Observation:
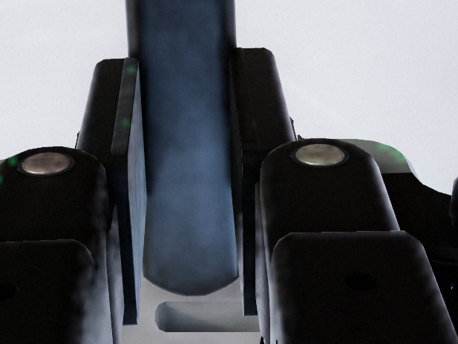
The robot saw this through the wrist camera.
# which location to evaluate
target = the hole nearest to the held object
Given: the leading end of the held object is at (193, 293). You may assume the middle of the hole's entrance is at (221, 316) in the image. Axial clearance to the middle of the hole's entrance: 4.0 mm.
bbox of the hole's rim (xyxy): [154, 301, 287, 332]
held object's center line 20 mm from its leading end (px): (188, 181)
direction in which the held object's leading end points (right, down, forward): [0.05, 0.87, 0.48]
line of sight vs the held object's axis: 56 degrees
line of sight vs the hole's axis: 56 degrees
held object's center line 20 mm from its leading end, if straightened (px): (195, 180)
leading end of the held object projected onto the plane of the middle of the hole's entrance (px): (193, 314)
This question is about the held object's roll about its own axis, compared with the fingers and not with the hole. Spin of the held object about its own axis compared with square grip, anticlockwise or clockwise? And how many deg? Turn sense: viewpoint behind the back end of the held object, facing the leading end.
2 degrees clockwise
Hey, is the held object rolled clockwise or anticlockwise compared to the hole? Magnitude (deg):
3 degrees clockwise
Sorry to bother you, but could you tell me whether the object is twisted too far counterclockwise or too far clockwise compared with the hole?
Clockwise
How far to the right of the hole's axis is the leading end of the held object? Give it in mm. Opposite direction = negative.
-4
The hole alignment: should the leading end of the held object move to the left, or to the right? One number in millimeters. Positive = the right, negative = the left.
4
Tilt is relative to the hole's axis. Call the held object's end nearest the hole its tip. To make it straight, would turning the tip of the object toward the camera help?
Yes
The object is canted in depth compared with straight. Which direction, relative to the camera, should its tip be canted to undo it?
Toward the camera
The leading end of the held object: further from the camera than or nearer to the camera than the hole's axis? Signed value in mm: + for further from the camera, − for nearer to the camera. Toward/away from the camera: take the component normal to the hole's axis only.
0
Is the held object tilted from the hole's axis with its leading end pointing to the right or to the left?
right
